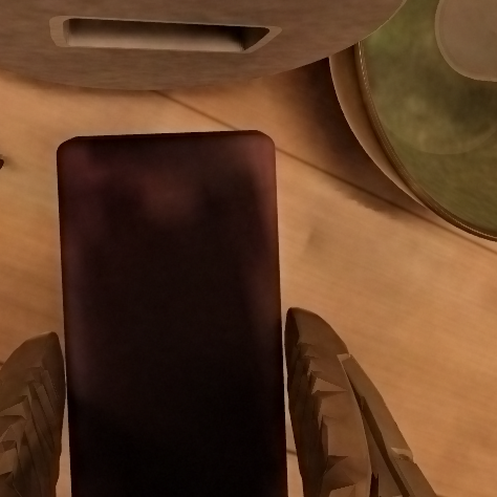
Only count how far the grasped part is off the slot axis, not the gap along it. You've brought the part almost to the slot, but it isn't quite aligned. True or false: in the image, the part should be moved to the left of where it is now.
False
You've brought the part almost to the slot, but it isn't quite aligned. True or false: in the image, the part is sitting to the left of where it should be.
True
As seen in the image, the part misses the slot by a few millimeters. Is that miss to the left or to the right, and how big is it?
To the left, 2 mm
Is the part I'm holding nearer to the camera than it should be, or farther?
It's farther than it should be.
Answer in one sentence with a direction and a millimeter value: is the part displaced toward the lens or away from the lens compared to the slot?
It is displaced 2 mm away from the lens.
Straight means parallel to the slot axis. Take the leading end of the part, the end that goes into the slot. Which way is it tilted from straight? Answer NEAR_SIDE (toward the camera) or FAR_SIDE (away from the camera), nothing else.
NEAR_SIDE
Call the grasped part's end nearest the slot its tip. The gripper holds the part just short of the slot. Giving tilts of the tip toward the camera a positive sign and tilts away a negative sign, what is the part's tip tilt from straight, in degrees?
+14.5°
